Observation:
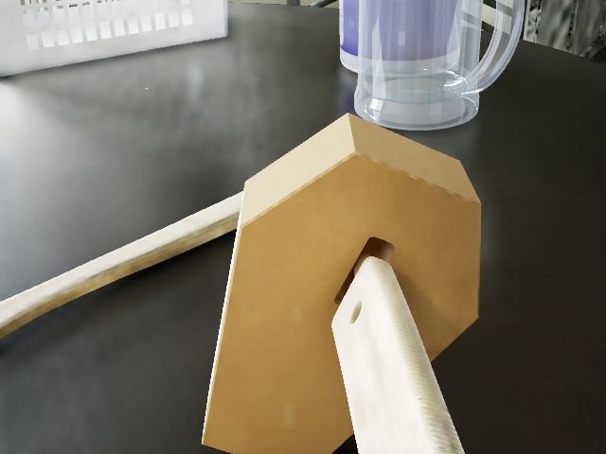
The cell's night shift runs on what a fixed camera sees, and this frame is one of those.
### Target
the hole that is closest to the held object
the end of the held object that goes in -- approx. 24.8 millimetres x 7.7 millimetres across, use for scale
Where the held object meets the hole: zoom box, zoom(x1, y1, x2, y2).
zoom(190, 134, 510, 454)
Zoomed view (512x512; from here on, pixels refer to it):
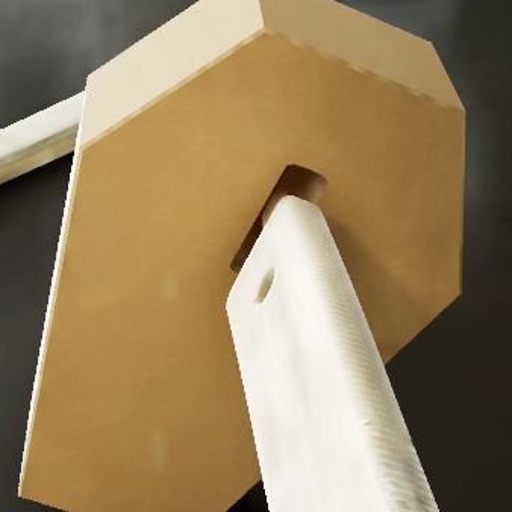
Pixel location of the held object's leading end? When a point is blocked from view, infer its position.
(270, 252)
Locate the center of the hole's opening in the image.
(277, 224)
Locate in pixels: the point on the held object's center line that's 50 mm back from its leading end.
(308, 398)
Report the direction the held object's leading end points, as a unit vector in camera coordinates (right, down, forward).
[-0.03, -0.31, 0.95]
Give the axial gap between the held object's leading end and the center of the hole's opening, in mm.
8 mm
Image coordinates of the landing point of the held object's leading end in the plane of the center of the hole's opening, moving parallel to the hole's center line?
(267, 227)
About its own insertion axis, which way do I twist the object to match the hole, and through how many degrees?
Counterclockwise, through 2 degrees.
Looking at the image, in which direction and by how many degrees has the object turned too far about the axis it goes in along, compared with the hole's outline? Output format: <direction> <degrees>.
clockwise 2
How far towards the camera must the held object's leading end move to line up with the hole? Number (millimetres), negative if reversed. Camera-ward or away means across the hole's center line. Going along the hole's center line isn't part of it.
0
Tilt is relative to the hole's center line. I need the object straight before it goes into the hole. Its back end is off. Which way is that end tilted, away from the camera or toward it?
Toward the camera.
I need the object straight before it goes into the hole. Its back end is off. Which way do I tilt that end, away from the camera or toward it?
Away from the camera.
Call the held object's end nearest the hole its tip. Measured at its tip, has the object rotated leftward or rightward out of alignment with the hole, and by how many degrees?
Leftward, 3°
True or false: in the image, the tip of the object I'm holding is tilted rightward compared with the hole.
False
